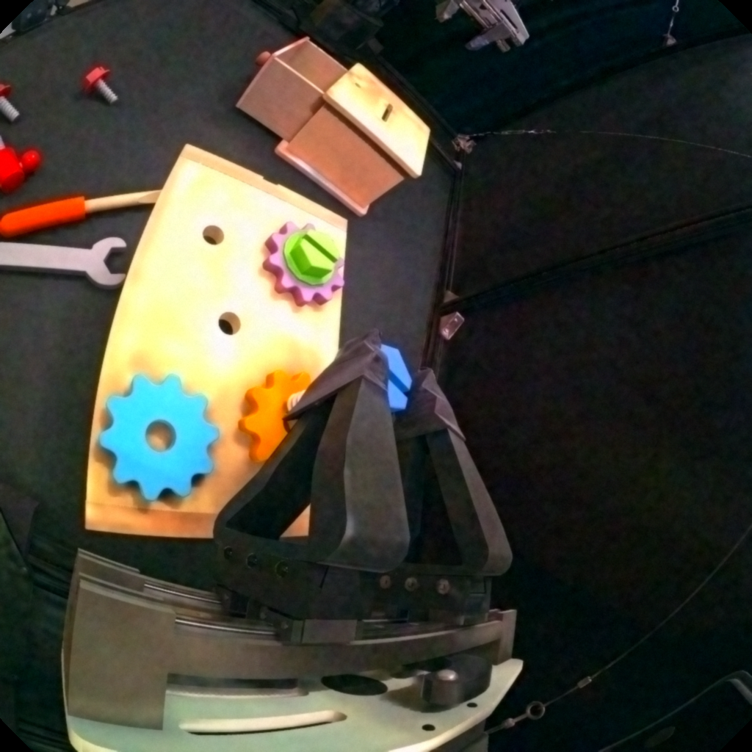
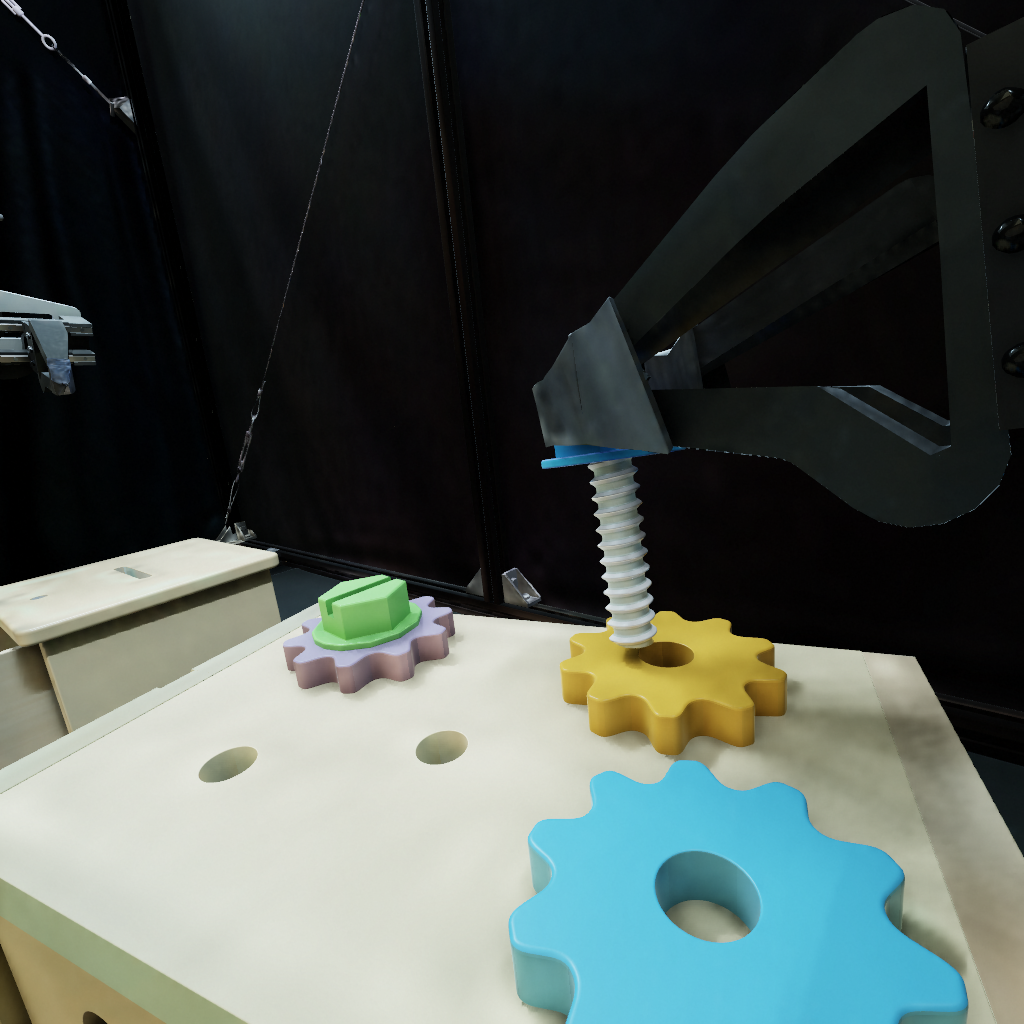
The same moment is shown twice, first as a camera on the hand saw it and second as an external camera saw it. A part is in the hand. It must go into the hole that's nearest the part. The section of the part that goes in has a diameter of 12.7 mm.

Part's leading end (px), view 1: (294, 405)
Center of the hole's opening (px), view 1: (295, 422)
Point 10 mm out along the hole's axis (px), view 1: (305, 420)
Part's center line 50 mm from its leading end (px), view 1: (372, 380)
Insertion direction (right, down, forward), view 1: [-0.68, 0.19, 0.71]
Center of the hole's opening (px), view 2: (665, 653)
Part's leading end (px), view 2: (631, 642)
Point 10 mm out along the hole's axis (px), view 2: (664, 616)
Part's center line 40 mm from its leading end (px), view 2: (612, 485)
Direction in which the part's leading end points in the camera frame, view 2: [0.14, 0.99, 0.09]
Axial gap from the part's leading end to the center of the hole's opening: 3.7 mm
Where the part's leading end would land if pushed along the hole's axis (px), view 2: (632, 655)
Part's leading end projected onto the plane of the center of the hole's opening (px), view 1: (291, 405)
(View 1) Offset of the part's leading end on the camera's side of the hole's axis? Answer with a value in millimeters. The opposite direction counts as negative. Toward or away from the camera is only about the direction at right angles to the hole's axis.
0.4
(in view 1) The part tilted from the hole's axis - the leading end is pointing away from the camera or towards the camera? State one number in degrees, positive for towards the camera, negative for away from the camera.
7
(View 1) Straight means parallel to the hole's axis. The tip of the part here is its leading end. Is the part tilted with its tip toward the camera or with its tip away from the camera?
It's tilted 7° with its tip toward the camera.
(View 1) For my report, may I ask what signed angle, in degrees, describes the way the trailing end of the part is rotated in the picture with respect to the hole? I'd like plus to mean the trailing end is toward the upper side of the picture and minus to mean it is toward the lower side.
+3°
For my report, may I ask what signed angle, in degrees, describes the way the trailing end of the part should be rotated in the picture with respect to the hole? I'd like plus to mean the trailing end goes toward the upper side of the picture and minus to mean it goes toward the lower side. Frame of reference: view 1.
-3°
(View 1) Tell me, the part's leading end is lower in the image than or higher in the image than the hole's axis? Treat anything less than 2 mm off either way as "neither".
Higher
